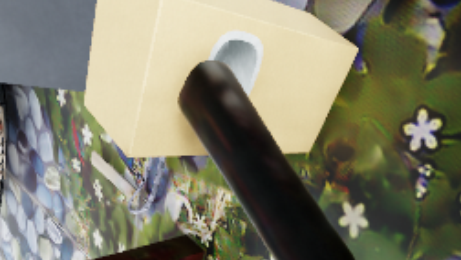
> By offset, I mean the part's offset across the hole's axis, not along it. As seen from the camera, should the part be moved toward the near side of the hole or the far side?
far
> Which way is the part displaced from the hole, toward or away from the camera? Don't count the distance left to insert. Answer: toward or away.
toward
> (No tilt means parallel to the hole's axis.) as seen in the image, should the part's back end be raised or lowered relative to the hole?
it should be raised.
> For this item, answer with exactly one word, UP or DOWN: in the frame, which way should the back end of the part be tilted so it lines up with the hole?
UP
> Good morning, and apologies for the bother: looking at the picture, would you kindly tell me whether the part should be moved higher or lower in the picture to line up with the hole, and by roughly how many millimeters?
Higher, by 12.5 mm
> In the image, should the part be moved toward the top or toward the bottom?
Top
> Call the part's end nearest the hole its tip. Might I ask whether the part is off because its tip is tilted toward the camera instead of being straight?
Yes
